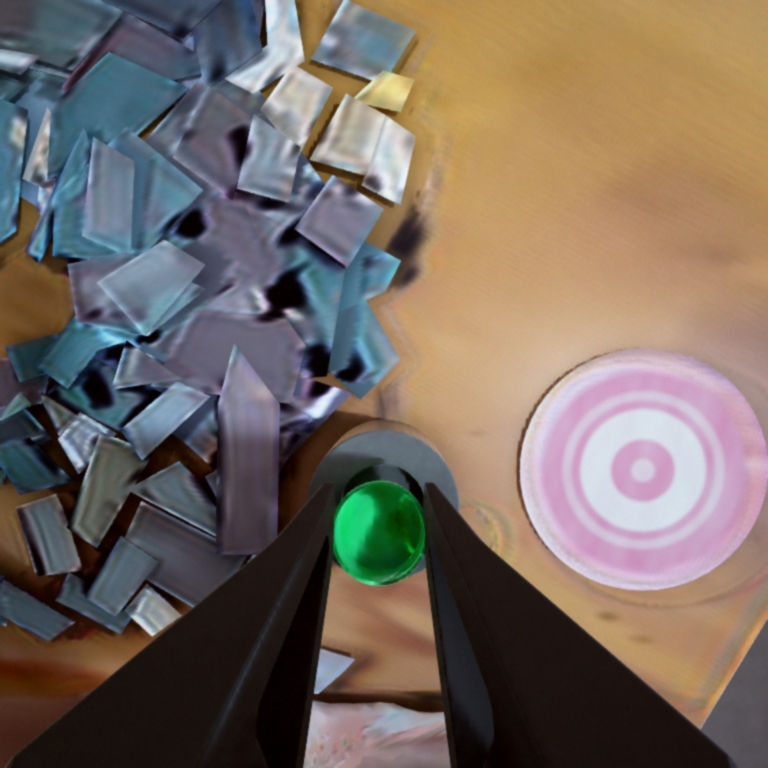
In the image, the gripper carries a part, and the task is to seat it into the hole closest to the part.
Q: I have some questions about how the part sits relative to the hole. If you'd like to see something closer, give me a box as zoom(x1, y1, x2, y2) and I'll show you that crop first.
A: zoom(260, 420, 460, 620)
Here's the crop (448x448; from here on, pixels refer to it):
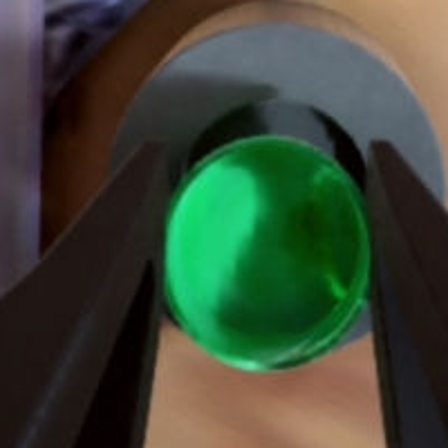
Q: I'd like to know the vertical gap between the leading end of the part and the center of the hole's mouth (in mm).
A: 10.7
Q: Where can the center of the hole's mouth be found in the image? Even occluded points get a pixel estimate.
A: (275, 193)
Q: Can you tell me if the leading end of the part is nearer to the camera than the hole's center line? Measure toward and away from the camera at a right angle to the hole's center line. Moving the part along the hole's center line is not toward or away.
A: No
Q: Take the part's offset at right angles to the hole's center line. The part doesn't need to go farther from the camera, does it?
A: No, it doesn't.
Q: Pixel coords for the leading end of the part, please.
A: (269, 237)
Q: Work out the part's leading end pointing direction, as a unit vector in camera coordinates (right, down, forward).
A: [0.02, 0.23, 0.97]
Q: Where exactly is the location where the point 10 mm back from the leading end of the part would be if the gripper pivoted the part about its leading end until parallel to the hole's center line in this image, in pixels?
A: (267, 269)
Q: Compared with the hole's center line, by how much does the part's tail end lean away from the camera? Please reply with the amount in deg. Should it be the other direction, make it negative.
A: -15
